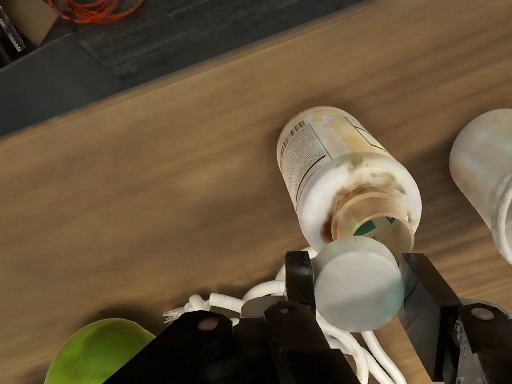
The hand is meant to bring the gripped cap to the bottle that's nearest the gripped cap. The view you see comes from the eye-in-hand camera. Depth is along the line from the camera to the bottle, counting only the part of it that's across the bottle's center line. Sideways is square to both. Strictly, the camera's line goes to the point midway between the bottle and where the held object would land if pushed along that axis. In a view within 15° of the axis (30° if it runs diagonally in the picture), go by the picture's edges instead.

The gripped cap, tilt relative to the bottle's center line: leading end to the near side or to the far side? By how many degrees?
8° to the far side
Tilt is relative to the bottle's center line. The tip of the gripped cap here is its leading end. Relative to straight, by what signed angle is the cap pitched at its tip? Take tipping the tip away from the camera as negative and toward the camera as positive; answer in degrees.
-8°
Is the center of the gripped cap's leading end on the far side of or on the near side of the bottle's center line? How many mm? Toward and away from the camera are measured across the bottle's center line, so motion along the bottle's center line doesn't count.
3.7 mm to the far side
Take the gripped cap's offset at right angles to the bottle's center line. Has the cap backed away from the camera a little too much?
Yes
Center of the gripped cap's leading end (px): x=353, y=276
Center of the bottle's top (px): x=380, y=244
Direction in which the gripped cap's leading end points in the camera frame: [0.03, -0.30, 0.95]
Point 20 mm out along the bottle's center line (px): x=402, y=279
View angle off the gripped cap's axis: 27°
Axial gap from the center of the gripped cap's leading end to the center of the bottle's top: 3.2 mm
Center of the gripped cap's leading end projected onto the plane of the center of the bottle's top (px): x=350, y=270
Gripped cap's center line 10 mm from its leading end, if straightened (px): x=361, y=294
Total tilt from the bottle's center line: 8°
